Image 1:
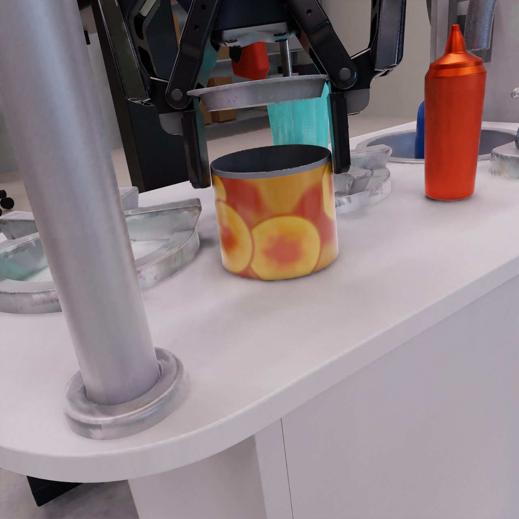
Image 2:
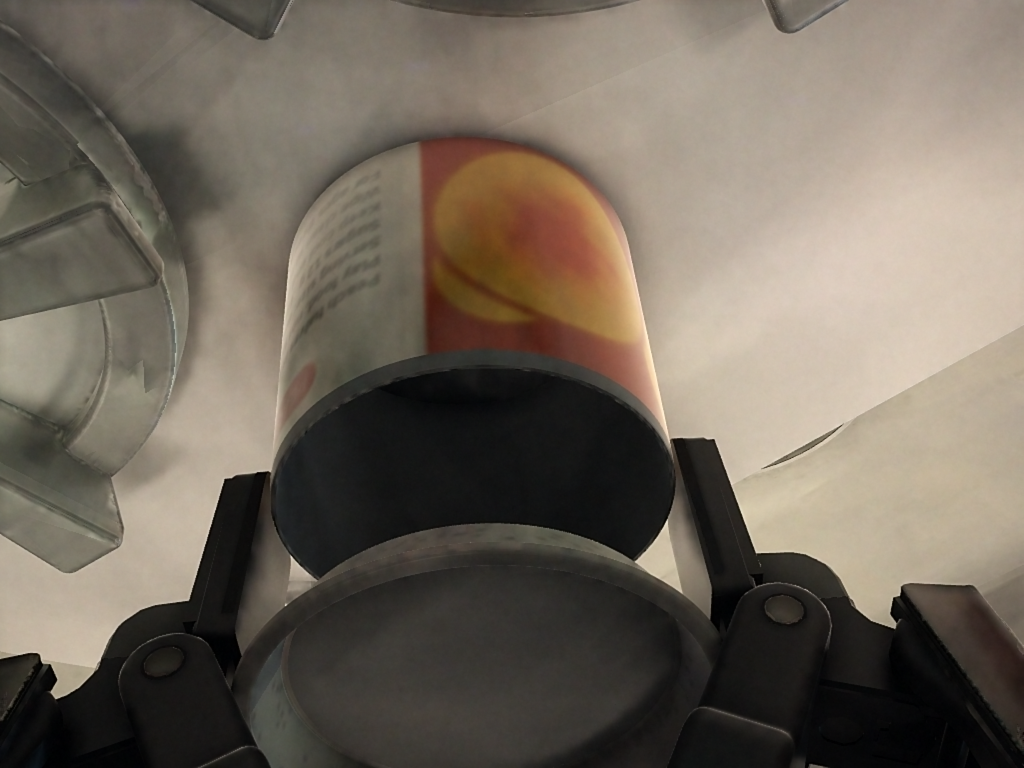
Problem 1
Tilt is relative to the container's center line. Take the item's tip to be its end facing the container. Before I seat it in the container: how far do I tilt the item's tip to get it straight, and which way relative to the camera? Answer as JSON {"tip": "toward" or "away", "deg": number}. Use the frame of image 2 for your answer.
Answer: {"tip": "toward", "deg": 7}
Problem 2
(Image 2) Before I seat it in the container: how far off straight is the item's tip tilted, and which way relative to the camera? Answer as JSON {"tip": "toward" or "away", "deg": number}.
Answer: {"tip": "away", "deg": 7}
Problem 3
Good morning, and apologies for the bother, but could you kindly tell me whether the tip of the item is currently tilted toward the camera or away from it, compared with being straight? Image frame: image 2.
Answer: Away
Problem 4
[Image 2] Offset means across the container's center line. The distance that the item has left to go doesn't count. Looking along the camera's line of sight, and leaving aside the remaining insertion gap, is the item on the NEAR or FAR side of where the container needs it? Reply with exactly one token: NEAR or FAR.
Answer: FAR
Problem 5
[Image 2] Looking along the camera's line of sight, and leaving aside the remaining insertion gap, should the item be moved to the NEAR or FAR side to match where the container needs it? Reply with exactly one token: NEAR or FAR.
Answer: NEAR
